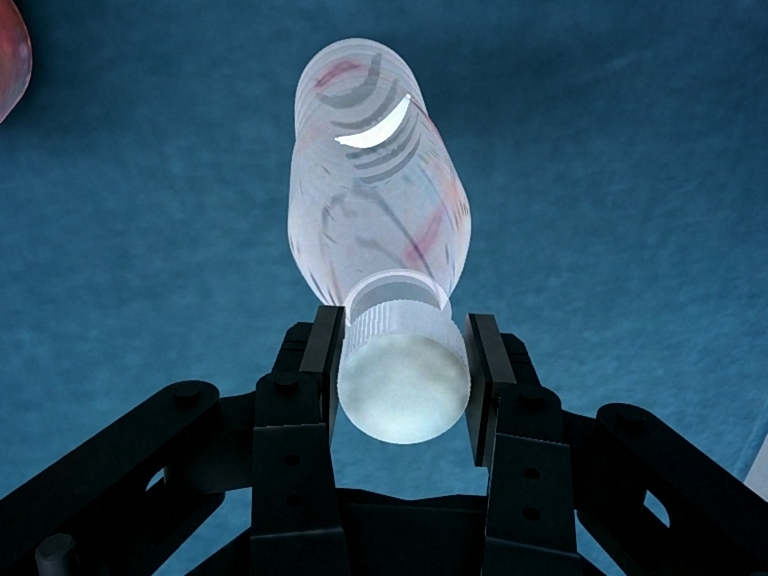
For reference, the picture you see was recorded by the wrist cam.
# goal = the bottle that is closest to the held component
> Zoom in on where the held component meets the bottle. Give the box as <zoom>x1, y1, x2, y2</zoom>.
<zoom>250, 210, 510, 470</zoom>
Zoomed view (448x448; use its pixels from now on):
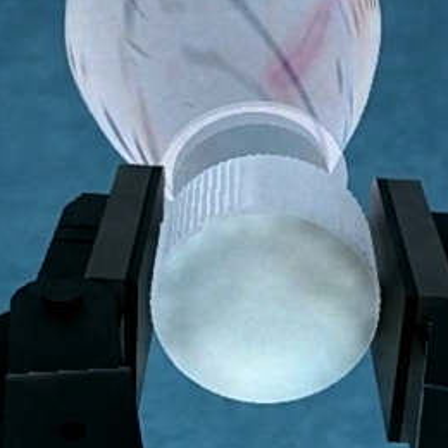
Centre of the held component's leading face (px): (264, 250)
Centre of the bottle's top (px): (251, 189)
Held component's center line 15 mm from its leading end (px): (265, 302)
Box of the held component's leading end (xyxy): [157, 152, 371, 340]
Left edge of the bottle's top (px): (155, 206)
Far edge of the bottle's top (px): (264, 261)
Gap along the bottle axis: 15 mm
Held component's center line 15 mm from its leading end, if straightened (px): (276, 318)
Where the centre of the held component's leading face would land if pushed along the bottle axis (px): (253, 189)
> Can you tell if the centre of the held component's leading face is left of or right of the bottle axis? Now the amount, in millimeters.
0 mm
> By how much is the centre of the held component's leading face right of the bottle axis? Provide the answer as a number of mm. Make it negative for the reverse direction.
0
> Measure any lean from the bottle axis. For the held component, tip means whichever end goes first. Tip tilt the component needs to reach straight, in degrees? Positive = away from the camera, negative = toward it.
-12°
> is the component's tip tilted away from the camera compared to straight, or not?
yes
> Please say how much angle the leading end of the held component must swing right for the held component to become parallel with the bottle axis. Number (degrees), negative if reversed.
-5
